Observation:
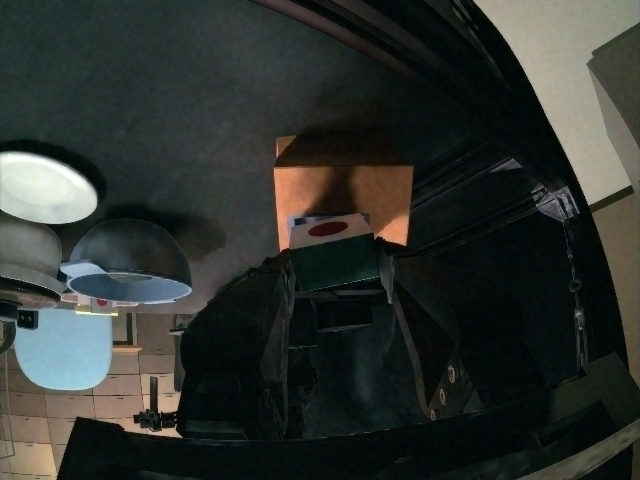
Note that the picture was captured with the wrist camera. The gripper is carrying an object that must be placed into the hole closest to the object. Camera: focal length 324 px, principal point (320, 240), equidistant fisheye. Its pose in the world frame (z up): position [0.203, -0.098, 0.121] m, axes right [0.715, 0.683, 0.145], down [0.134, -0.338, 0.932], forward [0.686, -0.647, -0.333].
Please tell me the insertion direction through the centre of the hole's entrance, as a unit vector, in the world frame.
[0.52, -0.45, -0.73]

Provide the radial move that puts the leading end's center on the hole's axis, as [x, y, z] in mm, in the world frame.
[0.0, -0.1, 0.0]

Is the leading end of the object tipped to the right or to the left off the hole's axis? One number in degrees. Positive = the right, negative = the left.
-1

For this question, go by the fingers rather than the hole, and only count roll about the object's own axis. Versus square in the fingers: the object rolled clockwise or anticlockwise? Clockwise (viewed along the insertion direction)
anticlockwise

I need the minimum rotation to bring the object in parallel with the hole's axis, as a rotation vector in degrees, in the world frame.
[7, 6, 1]

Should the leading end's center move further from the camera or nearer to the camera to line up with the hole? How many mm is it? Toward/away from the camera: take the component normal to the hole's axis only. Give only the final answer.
0 mm

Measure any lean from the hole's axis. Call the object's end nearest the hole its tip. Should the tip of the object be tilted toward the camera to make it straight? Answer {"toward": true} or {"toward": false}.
{"toward": true}

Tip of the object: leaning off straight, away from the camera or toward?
Away

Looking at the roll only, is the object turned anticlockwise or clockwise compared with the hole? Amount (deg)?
anticlockwise, 10 degrees
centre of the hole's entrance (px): (328, 235)
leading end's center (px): (329, 237)
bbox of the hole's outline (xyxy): [293, 215, 363, 255]
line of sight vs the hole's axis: 27 degrees
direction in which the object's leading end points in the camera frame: [-0.04, -0.31, 0.95]
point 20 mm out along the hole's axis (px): (331, 254)
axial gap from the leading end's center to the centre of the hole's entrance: 3 mm
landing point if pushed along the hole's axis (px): (328, 235)
